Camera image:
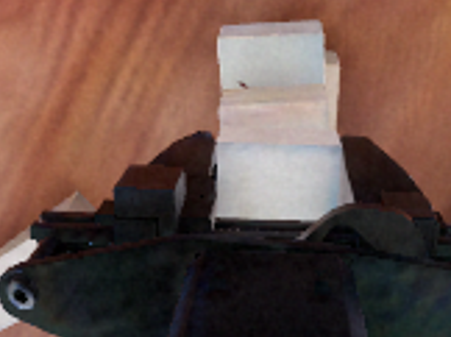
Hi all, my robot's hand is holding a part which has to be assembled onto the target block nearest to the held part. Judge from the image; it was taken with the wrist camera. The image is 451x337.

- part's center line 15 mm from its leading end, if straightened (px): (277,209)
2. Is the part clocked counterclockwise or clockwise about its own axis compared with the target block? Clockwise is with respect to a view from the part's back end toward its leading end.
clockwise
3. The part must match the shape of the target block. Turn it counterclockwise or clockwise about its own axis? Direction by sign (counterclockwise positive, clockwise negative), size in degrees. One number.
+5.5
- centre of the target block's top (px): (276,153)
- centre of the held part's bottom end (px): (277,180)
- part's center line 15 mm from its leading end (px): (277,200)
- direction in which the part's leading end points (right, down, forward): [0.04, -0.33, 0.94]
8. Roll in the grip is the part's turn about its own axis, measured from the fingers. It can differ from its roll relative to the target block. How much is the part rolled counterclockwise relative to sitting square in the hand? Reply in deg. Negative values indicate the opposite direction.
0.0
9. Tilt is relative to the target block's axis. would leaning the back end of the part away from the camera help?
yes
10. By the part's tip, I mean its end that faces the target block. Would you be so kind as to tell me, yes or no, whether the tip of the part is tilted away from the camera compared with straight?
Yes
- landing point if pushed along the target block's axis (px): (277,161)
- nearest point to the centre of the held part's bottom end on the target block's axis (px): (276,171)
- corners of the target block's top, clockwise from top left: (217,109), (329,102), (331,194), (227,200)
